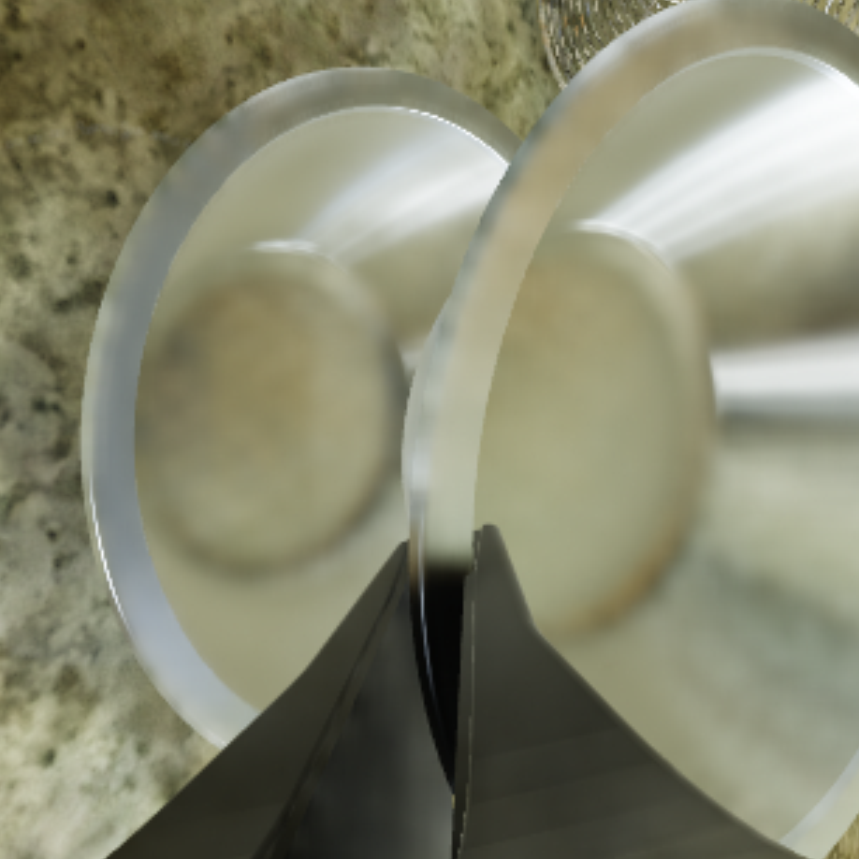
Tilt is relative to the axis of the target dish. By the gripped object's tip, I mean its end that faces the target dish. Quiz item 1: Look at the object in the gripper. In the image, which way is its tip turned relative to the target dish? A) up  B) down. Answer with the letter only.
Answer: A
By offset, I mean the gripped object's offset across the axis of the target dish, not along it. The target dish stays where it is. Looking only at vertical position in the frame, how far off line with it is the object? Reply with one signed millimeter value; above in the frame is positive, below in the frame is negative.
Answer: -1.0 mm
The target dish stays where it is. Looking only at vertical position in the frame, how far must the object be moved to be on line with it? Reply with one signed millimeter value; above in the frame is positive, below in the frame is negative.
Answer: +1.0 mm
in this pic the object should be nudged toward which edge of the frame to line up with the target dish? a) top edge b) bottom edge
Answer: a
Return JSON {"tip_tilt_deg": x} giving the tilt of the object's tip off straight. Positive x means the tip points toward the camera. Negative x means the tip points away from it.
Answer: {"tip_tilt_deg": -8}
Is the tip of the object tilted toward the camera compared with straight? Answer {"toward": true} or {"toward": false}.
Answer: {"toward": false}
